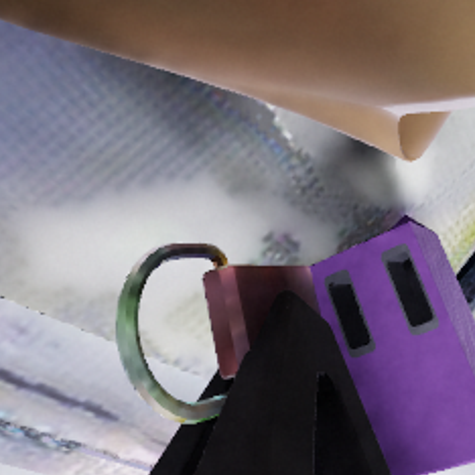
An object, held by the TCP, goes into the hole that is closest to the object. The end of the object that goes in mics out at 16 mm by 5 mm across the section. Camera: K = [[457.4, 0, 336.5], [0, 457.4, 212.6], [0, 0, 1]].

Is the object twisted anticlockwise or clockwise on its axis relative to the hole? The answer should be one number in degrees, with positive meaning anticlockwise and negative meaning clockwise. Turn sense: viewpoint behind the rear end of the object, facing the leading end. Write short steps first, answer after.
Across its leading end, its midline runs from (300, 267) to (318, 345)
Matched to the hole, that would run from (296, 268) to (323, 344)
So it's rolled about 7° clockwise
Final answer: -7
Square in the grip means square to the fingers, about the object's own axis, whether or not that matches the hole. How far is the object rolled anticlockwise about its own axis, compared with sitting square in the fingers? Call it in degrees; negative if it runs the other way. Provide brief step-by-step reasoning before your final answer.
Across its leading end, its midline runs from (300, 267) to (318, 345)
Square in the fingers, that would run from (296, 268) to (323, 344)
So it's rolled about 7° clockwise
Final answer: -7
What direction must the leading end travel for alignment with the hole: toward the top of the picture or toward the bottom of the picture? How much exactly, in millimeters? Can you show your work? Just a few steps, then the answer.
Leading end at (309, 305), hole at (348, 312)
Gap along the axis ≈ 21.3 mm
Pushed straight in, it lands at (348, 300)
Its miss has a component of 12.4 px toward the top of the picture
Scale that way ≈ 4.18 px/mm
Offset = 12.4 / 4.18 = 3.0 mm
Final answer: down, 3.0 mm
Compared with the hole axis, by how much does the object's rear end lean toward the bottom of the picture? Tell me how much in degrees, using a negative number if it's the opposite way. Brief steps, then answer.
Leading end at (309, 305)
30 mm back along its center line: (215, 322)
If it were straight, that would be at (216, 317)
The difference has a component of 5.2 px toward the bottom of the picture
At about 7.15 px/mm, that's 5.2 / 7.15 = 0.7 mm
Its rear end leans asin(0.7 / 30) = 1° that way, so its leading end points toward the top of the picture
Final answer: 1
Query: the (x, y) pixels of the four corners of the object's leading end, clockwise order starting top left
(290, 270), (311, 263), (329, 342), (307, 347)
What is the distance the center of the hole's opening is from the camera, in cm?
11.4 cm
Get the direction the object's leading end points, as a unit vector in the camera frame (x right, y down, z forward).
[0.39, 0.10, 0.92]
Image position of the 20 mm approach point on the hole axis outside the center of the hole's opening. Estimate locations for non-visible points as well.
(313, 320)
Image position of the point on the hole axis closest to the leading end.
(310, 320)
